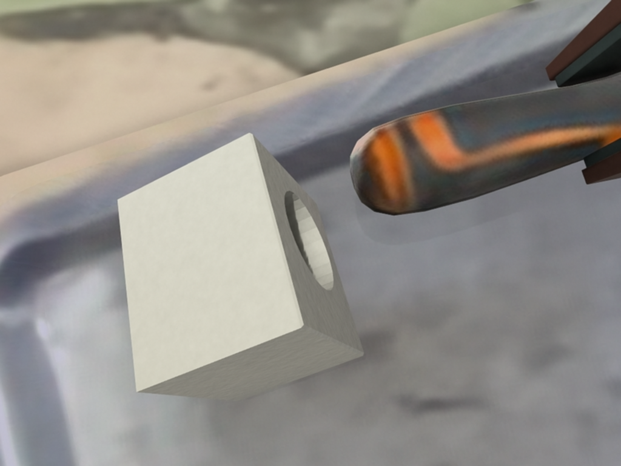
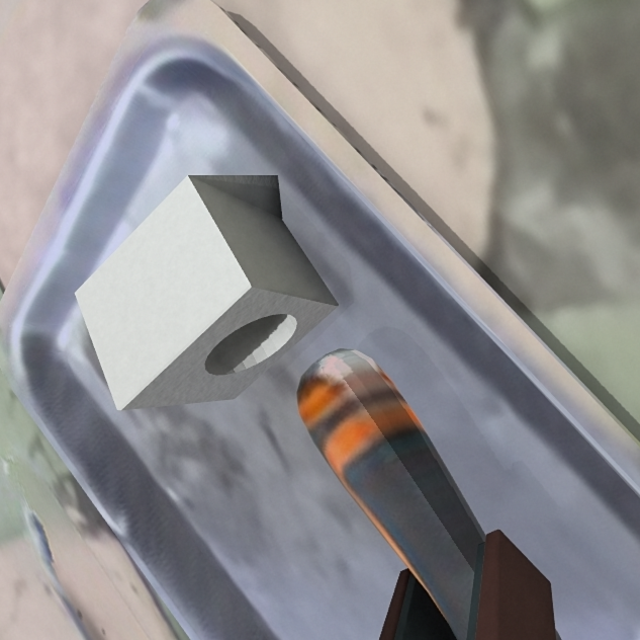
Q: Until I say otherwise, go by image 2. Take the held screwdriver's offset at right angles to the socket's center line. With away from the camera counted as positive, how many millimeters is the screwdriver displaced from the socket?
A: -4 mm
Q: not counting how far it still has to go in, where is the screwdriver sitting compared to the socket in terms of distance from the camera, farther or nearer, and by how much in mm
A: nearer, 4 mm
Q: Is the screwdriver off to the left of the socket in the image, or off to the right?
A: It's off to the right.
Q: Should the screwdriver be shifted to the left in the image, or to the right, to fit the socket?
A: It should be shifted to the left.
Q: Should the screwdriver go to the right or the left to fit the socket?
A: It should go to the left.
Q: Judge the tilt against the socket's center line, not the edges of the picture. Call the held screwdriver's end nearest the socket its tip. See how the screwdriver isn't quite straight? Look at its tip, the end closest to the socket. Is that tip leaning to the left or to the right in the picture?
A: Left
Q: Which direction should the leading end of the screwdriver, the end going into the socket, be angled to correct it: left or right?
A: right
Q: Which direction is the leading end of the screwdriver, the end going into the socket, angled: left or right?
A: left
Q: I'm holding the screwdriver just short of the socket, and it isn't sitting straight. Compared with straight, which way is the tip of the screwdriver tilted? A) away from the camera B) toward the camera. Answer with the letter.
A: B
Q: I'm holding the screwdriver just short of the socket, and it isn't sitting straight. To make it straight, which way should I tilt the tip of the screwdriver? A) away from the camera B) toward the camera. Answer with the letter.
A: A
